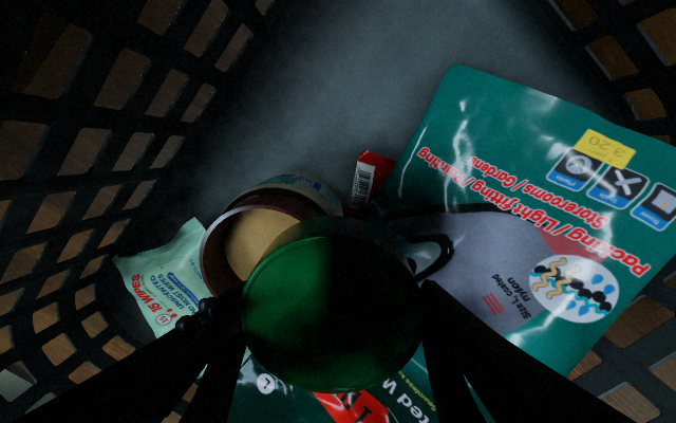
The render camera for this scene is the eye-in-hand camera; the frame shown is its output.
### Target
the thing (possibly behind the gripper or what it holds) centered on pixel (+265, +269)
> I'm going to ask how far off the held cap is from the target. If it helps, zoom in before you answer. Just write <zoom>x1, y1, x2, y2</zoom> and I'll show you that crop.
<zoom>140, 3, 560, 423</zoom>
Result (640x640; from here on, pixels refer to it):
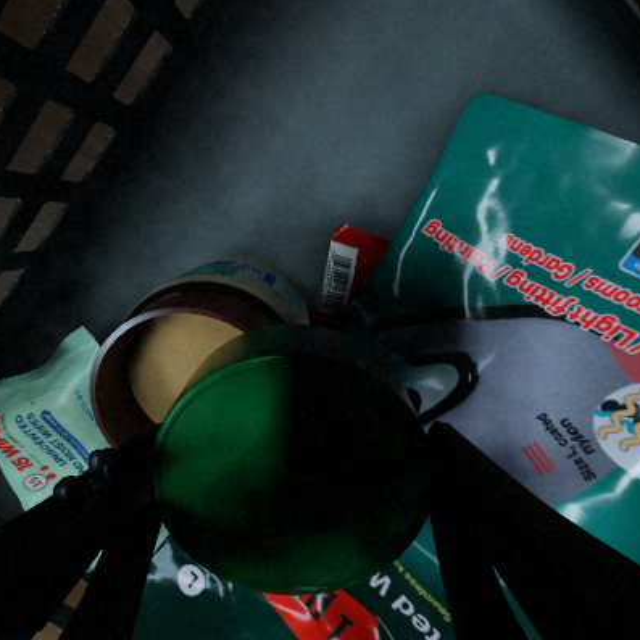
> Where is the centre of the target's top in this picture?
(191, 405)
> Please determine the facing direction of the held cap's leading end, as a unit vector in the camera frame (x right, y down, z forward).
[0.02, -0.27, 0.96]
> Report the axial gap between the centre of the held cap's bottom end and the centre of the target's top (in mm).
3.2 mm
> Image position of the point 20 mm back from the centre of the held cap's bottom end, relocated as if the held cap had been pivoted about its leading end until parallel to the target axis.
(290, 488)
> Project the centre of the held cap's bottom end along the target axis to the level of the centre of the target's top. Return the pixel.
(295, 430)
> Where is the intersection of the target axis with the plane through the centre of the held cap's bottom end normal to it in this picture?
(187, 411)
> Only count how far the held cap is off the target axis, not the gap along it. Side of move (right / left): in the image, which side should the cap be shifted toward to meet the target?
Left
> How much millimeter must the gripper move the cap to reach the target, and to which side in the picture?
30.8 mm to the left
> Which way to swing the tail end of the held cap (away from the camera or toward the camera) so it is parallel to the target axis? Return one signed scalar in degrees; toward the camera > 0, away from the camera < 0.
-2
